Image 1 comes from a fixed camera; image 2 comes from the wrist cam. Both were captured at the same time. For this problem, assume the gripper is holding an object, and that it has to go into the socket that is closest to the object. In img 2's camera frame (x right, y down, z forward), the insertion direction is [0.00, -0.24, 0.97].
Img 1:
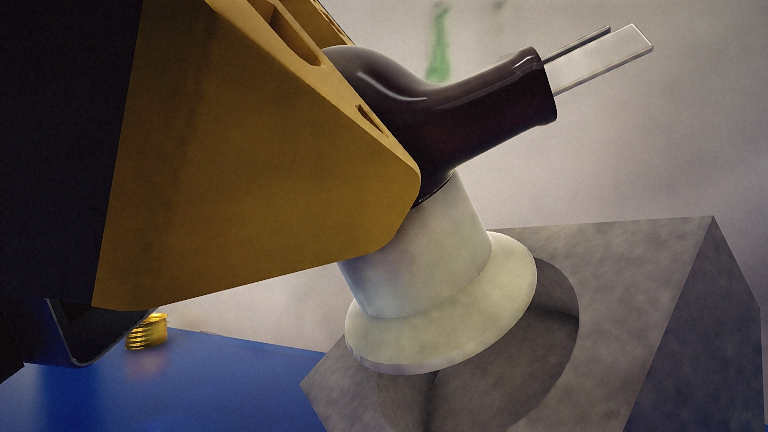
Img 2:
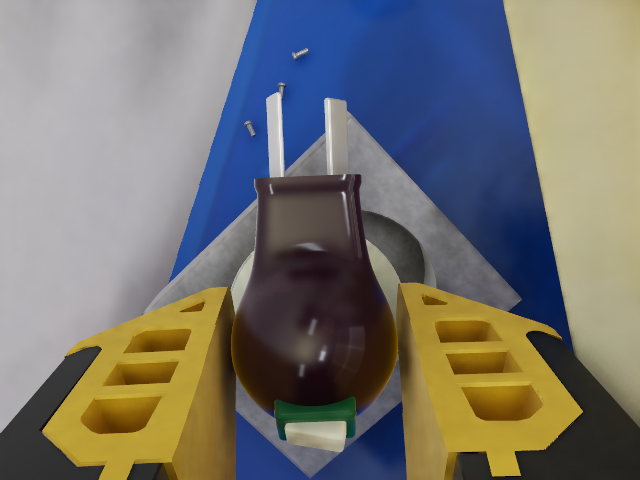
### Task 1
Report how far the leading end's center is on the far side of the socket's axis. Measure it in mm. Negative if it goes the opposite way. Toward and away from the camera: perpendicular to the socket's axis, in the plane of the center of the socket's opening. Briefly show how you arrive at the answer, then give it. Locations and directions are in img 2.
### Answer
Img 2: leading end at (316, 313), socket at (349, 294)
Img 1: leading end at (434, 293), socket at (463, 331)
Let g be the gap along the axis, d the offset away from img 2's camera, and s the offset to the right in img 2
s ≈ -9.4 mm
In img 2 it looks 3.8 mm out along the axis: 0.33 g + 0.94 d + 0.08 s = 3.8
In img 1 it looks 11.0 mm out along the axis: 0.8 g + 0.2 d - 0.56 s = 11.0
Solving: g = 6.5 mm, d = 2.5 mm
So: +2.5

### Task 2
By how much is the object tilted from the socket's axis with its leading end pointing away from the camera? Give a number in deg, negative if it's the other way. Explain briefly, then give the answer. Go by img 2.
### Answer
If it were straight, the object would be seen about 21° from end-on
It's seen about 9° from end-on
Its back end leans 21 - 9 = 12° toward the camera, so its leading end points away from the camera
So: +12

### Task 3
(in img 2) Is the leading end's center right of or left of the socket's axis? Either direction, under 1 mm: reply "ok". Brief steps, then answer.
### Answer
Leading end at (316, 313), socket at (349, 294)
Gap along the axis ≈ 6.4 mm
Pushed straight in, it lands at (317, 305)
Its miss has a component of 33.0 px left
Scale that way ≈ 3.5 px/mm
Offset = 33.0 / 3.5 = 9.4 mm
So: left

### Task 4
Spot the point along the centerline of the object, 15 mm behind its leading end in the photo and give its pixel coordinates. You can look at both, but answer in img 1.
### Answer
(409, 243)

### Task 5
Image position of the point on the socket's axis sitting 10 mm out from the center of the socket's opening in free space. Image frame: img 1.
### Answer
(437, 301)

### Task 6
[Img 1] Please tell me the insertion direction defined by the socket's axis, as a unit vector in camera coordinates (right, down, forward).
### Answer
[0.61, 0.75, 0.24]

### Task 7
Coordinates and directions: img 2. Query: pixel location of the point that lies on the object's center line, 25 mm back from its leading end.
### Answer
(315, 329)

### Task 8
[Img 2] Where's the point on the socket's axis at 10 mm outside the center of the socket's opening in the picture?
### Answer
(351, 306)

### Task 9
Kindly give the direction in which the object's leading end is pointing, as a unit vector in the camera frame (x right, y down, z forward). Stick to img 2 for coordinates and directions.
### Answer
[0.01, -0.04, 1.00]

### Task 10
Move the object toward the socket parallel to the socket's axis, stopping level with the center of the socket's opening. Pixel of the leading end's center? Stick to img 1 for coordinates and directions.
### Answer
(449, 311)
